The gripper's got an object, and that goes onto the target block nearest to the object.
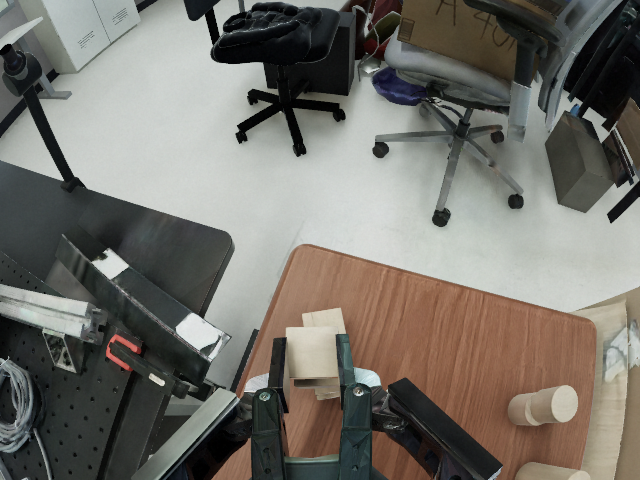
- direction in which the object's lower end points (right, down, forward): [0.03, 0.47, 0.88]
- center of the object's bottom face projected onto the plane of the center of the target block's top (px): [314, 356]
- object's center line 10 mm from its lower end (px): [312, 352]
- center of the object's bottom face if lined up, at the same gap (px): [316, 360]

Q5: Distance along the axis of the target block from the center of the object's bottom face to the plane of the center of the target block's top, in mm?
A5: Can't tell exactly from nearly end-on: about 0 to 9 mm. A side view would settle it.
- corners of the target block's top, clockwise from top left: [292, 338], [340, 336], [343, 385], [293, 387]

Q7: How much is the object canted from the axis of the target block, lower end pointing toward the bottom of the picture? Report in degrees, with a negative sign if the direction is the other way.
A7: -1

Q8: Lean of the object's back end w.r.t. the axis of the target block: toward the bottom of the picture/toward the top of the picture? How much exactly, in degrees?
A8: down, 1°
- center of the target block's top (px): [317, 361]

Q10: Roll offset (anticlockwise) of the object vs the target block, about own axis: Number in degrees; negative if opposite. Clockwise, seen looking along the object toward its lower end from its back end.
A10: -1
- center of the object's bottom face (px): [313, 354]

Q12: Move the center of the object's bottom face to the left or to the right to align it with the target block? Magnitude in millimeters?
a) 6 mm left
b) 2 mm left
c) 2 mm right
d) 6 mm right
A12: c

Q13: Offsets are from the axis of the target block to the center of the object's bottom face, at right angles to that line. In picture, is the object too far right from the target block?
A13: No
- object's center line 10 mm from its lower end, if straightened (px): [312, 352]
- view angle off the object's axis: 8°

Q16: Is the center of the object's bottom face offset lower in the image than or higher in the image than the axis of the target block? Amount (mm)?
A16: higher, 3 mm

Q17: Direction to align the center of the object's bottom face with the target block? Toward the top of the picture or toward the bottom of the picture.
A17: down
